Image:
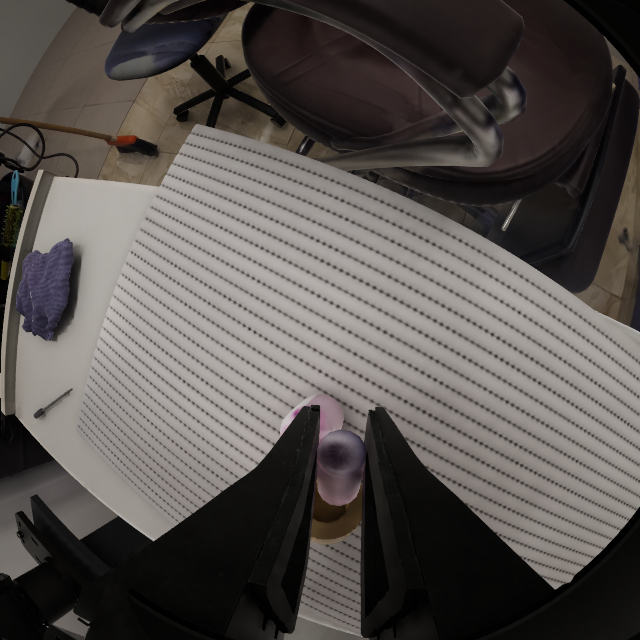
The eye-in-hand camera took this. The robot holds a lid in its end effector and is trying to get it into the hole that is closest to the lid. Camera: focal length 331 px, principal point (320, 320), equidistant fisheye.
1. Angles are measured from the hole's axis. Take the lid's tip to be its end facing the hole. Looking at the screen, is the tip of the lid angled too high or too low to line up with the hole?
Too low
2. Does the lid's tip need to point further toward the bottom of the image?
No
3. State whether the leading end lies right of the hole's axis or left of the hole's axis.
right
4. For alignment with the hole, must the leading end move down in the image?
no
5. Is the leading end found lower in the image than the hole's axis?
yes
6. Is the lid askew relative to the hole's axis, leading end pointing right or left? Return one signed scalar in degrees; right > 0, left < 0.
0.8
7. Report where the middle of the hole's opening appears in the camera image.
(326, 501)
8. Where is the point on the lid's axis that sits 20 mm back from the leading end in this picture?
(340, 469)
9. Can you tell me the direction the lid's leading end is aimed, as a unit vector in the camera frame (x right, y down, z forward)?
[0.02, 0.70, 0.71]
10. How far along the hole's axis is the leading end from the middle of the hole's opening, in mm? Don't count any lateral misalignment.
Unclear from nearly end-on: roughly 29 to 46 mm. A side view would settle it.
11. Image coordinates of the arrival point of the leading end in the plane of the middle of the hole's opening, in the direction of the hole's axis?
(335, 503)
